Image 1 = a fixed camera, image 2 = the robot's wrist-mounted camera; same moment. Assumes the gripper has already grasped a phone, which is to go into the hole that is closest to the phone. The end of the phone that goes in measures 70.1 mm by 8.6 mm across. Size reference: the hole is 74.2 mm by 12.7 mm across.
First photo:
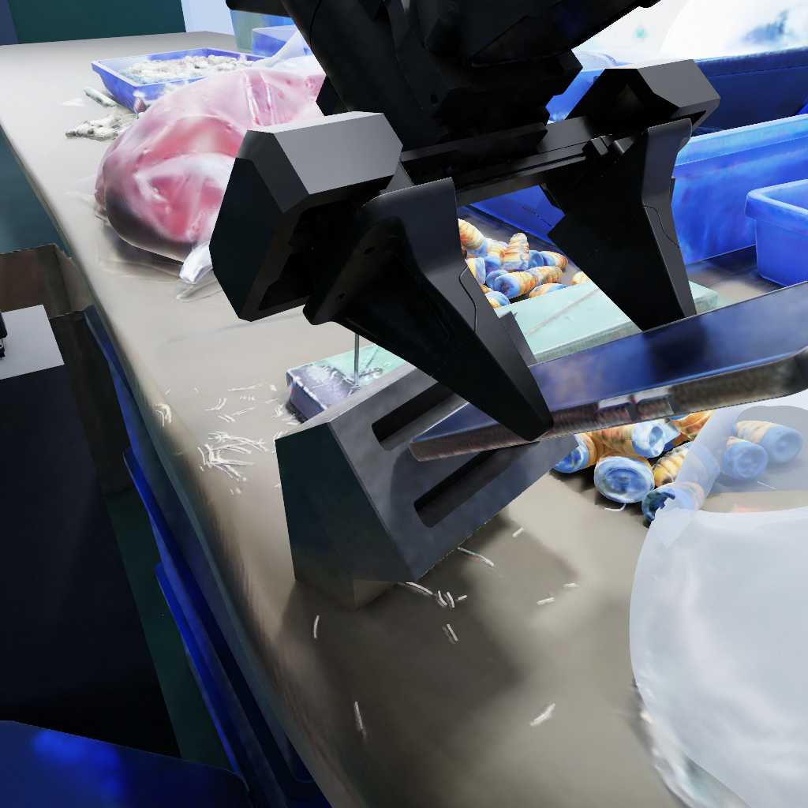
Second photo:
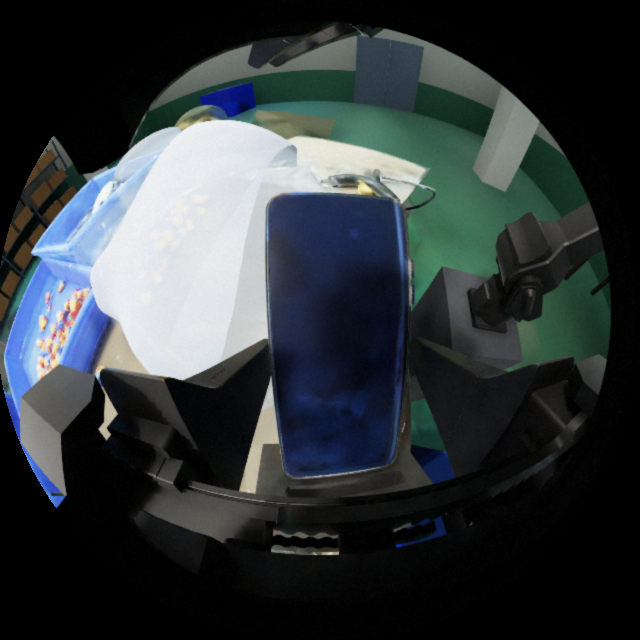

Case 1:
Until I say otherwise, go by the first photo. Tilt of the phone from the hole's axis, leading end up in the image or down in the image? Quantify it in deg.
0°

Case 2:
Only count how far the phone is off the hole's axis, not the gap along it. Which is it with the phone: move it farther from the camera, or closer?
Move it closer to the camera, 4.1 mm.

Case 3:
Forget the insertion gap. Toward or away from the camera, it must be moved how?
Toward the camera

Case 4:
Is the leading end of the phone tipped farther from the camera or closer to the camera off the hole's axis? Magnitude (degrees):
1° farther

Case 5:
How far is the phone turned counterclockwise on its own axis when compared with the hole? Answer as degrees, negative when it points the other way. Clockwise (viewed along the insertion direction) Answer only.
-1

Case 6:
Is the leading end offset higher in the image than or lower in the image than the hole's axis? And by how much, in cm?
0.94 cm lower

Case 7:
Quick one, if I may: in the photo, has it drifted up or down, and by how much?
Down, 9.4 mm

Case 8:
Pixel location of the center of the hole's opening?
(443, 396)

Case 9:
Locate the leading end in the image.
(465, 414)

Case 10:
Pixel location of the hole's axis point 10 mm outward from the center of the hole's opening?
(458, 392)

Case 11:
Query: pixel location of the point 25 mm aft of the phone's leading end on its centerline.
(505, 404)

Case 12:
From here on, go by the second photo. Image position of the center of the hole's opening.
(347, 487)

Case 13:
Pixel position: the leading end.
(341, 471)

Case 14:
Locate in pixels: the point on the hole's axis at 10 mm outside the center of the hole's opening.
(347, 477)

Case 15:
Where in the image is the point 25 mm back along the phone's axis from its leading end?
(342, 442)

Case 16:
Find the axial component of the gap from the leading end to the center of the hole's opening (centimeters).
0.54

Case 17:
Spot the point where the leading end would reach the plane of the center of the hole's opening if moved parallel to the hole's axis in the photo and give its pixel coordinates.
(341, 477)

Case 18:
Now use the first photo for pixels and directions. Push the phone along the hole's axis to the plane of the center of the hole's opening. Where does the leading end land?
(457, 416)

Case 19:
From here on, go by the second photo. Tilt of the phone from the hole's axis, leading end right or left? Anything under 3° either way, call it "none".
none
